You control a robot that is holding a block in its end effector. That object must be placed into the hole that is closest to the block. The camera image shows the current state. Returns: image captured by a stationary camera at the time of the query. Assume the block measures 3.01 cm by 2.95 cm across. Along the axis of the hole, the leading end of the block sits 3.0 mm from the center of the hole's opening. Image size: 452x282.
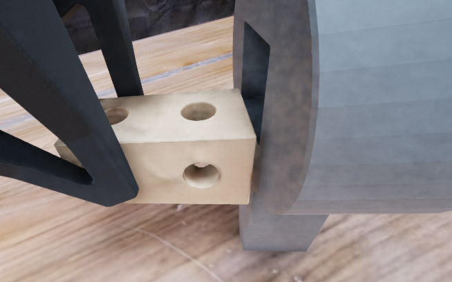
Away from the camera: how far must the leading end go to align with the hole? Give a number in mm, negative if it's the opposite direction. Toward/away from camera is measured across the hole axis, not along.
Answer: -4.6
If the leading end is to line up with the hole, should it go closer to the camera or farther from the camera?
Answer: closer
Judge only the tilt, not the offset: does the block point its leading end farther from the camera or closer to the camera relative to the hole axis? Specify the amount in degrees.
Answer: 0°
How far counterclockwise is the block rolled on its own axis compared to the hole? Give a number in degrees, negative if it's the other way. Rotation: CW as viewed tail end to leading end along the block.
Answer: 1
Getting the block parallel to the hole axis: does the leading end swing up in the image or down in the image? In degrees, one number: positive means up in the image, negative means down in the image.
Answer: 1
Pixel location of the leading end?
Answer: (243, 143)
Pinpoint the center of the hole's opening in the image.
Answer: (251, 80)
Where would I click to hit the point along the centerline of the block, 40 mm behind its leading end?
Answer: (136, 147)
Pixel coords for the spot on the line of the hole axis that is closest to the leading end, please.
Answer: (241, 81)
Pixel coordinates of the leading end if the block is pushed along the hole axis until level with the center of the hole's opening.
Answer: (252, 143)
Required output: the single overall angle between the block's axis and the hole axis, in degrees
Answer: 1°
